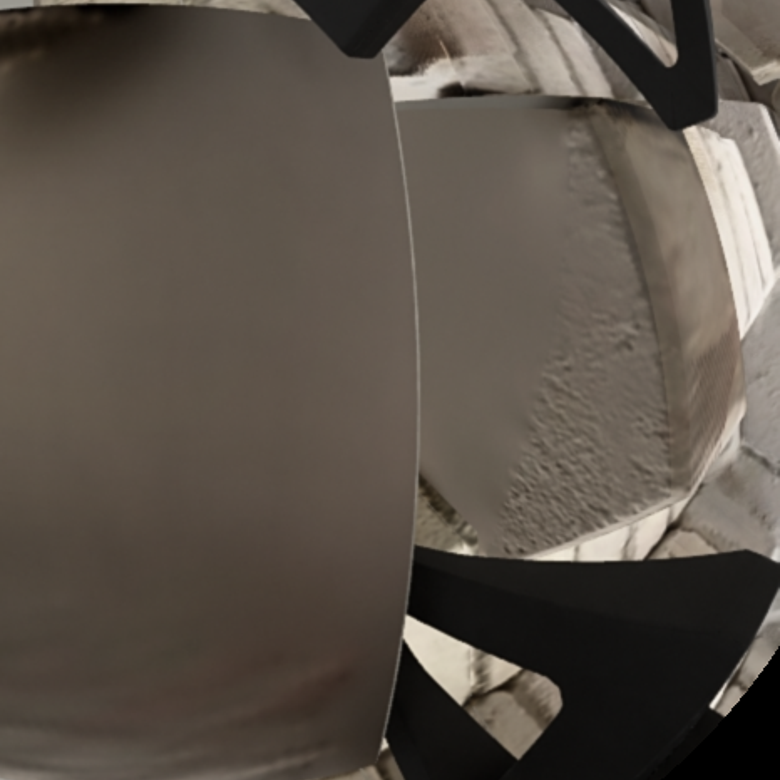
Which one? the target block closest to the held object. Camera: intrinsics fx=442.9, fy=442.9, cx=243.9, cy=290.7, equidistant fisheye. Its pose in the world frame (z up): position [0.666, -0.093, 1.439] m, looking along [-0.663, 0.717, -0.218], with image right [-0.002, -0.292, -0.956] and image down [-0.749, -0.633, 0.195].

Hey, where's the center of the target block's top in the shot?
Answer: (453, 343)
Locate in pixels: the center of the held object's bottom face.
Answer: (261, 392)
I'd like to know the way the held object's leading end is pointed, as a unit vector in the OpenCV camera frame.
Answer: [0.99, 0.03, 0.17]
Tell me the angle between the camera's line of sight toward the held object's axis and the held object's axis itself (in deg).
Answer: 78°
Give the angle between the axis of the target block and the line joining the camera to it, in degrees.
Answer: 53°
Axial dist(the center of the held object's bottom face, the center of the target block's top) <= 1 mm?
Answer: No
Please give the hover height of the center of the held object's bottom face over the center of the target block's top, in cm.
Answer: 8.63 cm
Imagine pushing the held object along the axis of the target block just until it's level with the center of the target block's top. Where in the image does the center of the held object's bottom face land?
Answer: (463, 332)
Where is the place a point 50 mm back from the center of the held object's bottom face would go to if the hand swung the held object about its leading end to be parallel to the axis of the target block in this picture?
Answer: (112, 426)
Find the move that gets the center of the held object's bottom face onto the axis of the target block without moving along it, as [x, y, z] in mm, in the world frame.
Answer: [-8.8, 2.5, 0.0]
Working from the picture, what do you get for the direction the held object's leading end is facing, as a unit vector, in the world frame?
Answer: [-0.13, -0.19, -0.97]
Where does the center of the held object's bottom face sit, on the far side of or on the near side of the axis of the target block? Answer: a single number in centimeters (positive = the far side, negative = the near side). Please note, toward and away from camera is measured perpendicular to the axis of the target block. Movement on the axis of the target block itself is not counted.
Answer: -0.87
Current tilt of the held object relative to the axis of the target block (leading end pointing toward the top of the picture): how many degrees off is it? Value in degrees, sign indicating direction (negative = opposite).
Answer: -13
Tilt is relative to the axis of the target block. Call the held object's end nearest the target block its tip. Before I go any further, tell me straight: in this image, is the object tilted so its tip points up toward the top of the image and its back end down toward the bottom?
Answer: No
